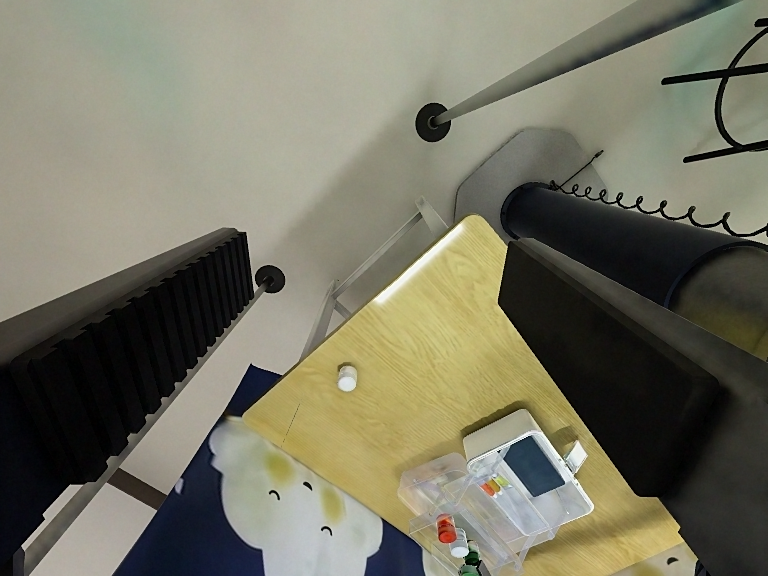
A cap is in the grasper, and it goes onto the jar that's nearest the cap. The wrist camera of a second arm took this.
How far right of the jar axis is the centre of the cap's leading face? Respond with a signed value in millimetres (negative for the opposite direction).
-6
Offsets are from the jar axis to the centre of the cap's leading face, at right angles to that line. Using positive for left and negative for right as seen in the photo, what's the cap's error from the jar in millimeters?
+6 mm
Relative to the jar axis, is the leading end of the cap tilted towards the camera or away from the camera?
Towards
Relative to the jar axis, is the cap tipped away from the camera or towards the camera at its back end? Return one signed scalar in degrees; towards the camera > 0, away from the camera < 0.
-5
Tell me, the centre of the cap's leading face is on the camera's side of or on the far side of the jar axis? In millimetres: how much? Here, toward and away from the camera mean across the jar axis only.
Hard to tell from this view: somewhere between 14 mm to the camera's side and 0 mm. I'd look again from closer, or from another side.
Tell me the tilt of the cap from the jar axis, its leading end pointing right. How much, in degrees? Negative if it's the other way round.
11
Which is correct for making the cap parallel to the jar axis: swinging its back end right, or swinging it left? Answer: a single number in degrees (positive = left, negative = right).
-11
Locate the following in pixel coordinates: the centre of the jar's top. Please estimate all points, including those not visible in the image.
(472, 562)
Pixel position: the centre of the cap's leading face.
(470, 569)
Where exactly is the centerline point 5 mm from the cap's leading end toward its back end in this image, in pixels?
(470, 572)
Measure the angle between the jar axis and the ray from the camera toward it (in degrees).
63
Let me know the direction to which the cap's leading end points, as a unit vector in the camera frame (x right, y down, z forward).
[0.17, -0.49, 0.85]
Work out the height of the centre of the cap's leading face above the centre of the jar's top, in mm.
14
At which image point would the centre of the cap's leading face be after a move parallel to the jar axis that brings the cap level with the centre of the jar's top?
(469, 561)
